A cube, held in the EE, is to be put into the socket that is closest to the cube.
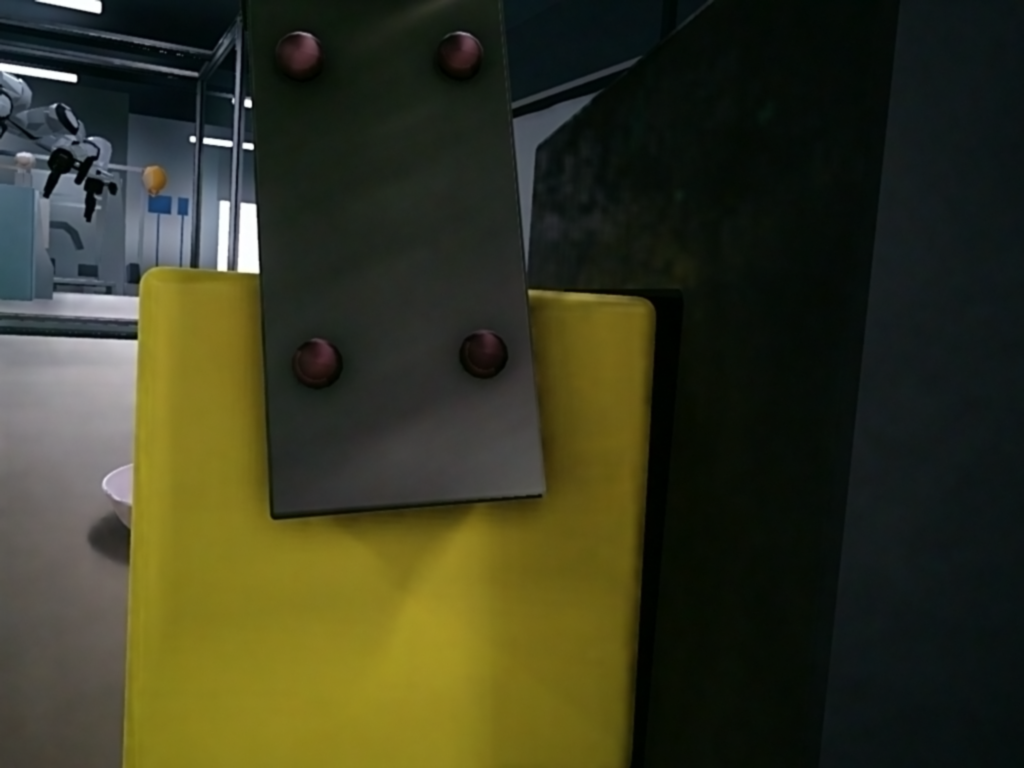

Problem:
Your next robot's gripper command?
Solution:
Twist the cube 3° clockwise, as seen from its tail end. Then slide it straight in.

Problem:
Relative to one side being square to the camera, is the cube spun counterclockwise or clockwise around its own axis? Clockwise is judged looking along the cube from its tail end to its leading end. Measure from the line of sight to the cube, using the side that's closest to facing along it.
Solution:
clockwise

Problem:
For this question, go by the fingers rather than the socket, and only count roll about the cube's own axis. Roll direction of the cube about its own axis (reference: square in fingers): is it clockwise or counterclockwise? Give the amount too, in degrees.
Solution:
clockwise, 10°

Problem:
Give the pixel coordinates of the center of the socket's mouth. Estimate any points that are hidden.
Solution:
(592, 497)

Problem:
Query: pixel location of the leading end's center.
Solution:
(589, 499)

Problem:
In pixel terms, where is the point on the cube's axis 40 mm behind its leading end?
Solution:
(264, 490)

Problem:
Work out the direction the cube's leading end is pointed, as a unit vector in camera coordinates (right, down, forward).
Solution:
[0.99, 0.05, 0.16]

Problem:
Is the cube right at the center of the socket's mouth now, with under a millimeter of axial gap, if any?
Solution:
yes

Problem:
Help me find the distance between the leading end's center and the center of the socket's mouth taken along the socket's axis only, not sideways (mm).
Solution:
0.5 mm

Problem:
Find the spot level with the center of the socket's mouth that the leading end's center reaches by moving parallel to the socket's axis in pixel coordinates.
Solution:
(593, 499)
